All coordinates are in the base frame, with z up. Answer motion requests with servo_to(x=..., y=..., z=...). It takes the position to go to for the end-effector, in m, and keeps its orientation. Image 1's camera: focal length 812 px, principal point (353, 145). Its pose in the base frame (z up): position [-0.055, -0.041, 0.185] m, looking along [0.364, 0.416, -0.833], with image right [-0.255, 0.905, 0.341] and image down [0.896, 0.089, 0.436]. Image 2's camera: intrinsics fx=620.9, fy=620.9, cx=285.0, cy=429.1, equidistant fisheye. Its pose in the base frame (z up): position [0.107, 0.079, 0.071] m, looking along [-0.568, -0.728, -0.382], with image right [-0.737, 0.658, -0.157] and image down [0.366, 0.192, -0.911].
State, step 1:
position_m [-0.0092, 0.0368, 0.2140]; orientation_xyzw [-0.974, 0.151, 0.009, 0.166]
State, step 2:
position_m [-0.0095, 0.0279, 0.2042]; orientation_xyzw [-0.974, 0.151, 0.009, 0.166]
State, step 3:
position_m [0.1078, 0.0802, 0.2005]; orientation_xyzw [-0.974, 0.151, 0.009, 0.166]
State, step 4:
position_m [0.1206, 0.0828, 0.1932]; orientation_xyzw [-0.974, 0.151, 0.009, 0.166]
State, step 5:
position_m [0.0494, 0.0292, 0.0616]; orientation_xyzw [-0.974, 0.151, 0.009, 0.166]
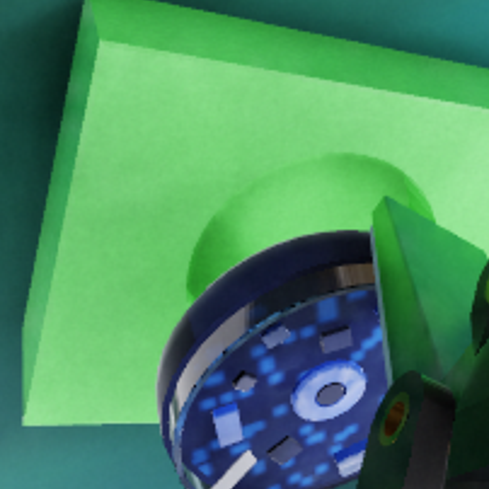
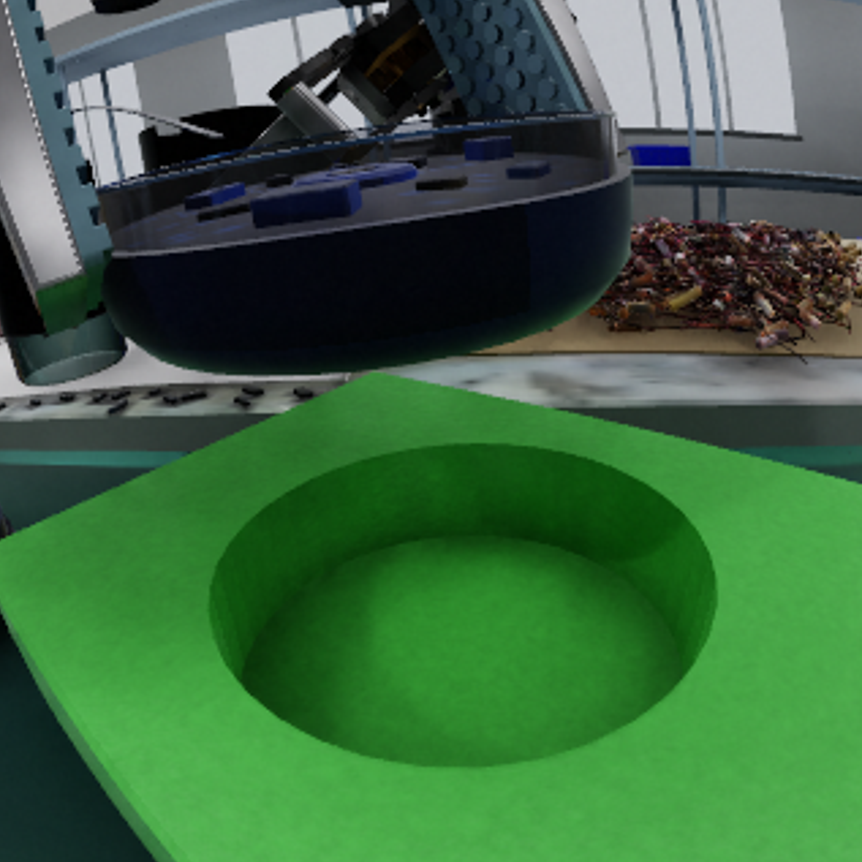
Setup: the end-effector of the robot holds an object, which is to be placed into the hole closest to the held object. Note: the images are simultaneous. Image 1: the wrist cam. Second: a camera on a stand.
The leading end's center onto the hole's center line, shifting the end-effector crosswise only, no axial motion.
servo_to(x=0.0533, y=0.0438, z=0.0616)
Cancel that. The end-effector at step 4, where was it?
[0.1206, 0.0828, 0.1932]
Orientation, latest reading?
[-0.974, 0.151, 0.009, 0.166]
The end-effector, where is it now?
[0.0494, 0.0292, 0.0616]
